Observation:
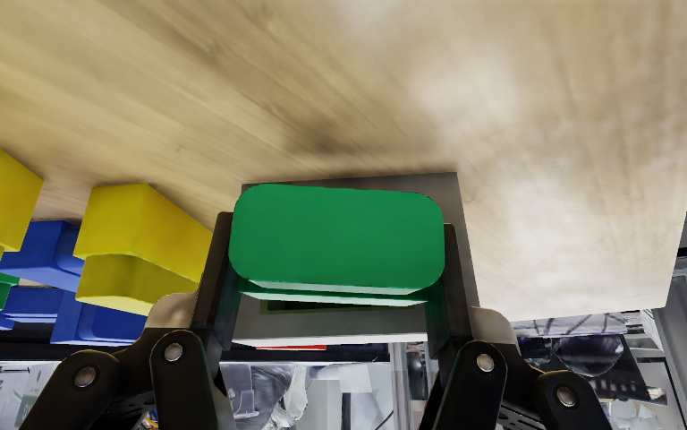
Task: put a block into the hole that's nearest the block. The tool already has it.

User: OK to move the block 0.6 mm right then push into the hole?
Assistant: No. That move goes the wrong way. Tilt the block's rear end 6° left and 7° up in the image, pivoting on its leading end. Roll it 4° counterclockwise, as seen from its rear end. Move the block 0.6 mm left. Then slide it straight in.
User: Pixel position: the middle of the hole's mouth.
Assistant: [335, 273]
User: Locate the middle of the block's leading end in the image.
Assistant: [334, 265]
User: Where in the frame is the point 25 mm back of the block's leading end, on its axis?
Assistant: [335, 255]
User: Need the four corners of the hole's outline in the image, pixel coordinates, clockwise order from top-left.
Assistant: [270, 244], [401, 238], [407, 305], [267, 310]
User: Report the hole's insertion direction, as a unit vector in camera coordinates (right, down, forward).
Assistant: [0.07, 0.39, 0.92]
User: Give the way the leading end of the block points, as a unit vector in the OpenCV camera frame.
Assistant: [-0.04, 0.29, 0.96]
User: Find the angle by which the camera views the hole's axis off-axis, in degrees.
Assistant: 15
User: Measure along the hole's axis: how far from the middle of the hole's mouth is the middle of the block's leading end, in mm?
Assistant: Can't tell exactly when looking along the axis: probably 9 to 27 mm. A side view would help.
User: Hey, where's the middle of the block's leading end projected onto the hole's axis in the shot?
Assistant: [333, 265]
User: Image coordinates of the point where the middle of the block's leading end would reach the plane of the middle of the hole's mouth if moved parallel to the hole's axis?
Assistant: [337, 273]
